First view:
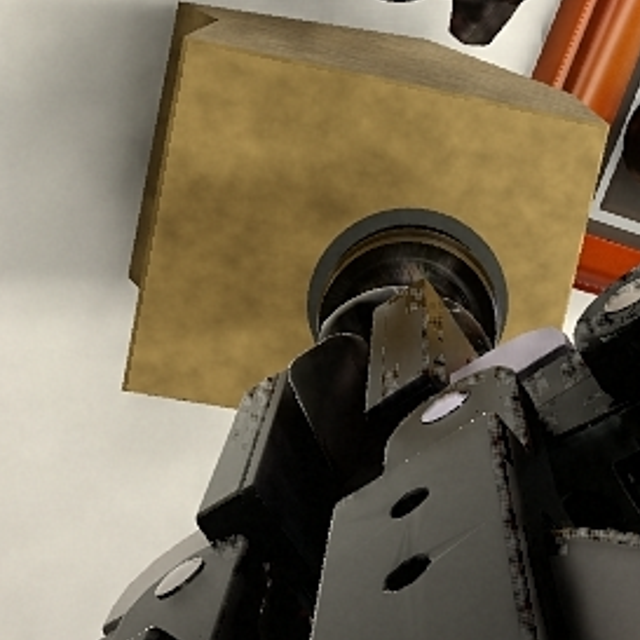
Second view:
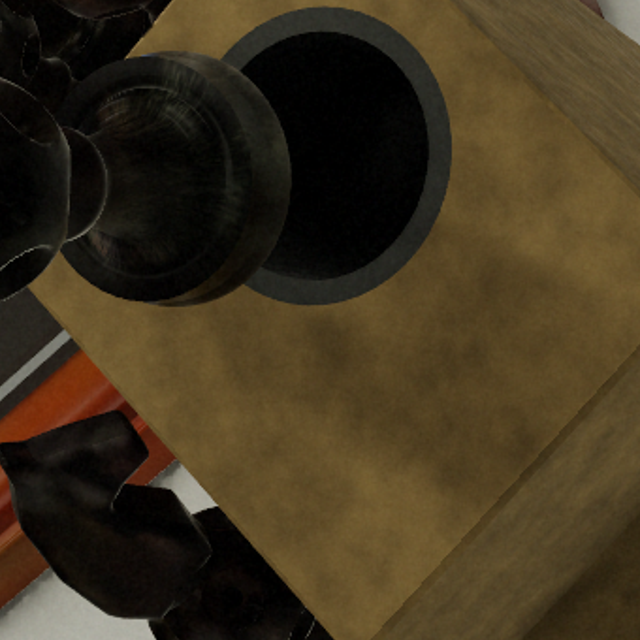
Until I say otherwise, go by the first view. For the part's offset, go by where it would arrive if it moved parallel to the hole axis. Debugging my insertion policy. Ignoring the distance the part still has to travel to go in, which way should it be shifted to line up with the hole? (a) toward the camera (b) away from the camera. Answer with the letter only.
b

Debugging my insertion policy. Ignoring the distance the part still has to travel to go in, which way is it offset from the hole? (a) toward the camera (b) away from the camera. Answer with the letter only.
a

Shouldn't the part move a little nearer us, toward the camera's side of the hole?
No

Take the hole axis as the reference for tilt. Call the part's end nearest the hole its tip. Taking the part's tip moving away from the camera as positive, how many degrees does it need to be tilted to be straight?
-4°

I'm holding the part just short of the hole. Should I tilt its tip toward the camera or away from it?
Toward the camera.

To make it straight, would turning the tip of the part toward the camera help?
Yes

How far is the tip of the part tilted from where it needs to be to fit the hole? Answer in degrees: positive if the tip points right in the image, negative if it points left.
+3°

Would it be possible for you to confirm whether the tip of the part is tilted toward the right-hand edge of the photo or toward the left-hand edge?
It is tilted toward the right-hand edge.

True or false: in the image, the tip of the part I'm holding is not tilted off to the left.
True
